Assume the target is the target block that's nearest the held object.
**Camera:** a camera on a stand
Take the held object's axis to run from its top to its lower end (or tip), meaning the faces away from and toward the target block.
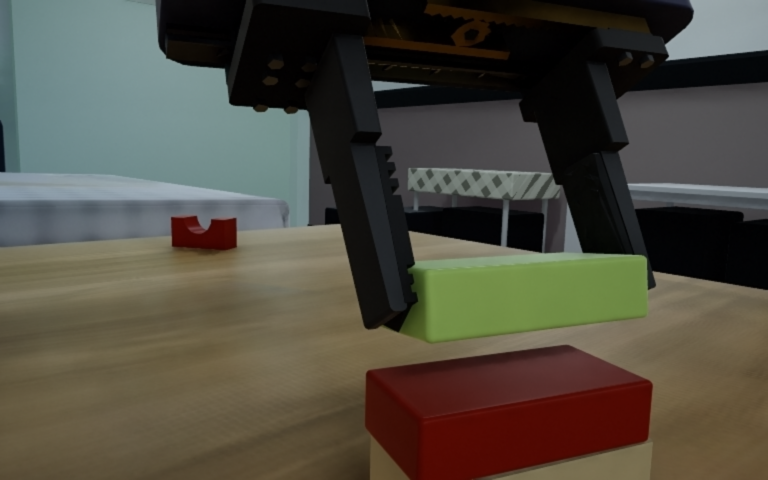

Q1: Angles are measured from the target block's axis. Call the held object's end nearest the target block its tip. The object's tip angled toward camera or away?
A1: toward

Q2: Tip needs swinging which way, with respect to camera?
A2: Away from the camera.

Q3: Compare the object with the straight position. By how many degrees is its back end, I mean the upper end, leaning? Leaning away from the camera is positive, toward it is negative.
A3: +6.0°

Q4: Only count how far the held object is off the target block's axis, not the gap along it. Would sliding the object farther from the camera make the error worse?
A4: Yes

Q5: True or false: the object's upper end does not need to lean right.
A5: false

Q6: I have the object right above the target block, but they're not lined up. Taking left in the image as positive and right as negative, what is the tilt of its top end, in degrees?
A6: 4.5°
